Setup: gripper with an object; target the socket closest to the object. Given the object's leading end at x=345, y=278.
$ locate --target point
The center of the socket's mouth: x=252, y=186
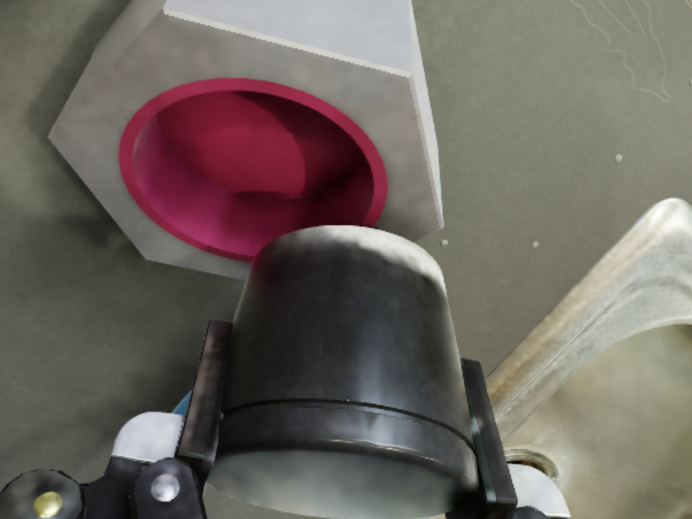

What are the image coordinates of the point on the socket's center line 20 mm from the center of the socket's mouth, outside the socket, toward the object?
x=238, y=253
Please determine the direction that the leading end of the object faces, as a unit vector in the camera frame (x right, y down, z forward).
[0.10, -0.77, 0.63]
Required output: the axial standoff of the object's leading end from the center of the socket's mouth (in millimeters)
6
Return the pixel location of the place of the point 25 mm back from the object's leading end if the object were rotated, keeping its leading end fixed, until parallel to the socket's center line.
x=340, y=367
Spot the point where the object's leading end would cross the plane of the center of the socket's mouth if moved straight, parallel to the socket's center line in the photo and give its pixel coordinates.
x=347, y=260
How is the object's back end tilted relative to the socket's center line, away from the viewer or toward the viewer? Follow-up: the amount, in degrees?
2.8 degrees away
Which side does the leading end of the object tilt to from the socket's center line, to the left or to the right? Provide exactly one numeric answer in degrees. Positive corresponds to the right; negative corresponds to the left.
0.3
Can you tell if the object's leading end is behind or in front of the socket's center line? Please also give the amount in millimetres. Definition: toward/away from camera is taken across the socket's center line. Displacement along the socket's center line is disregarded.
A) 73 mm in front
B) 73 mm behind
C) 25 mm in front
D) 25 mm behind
D
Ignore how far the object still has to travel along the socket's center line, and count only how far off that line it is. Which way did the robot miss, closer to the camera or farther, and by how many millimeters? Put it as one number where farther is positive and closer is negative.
+25 mm
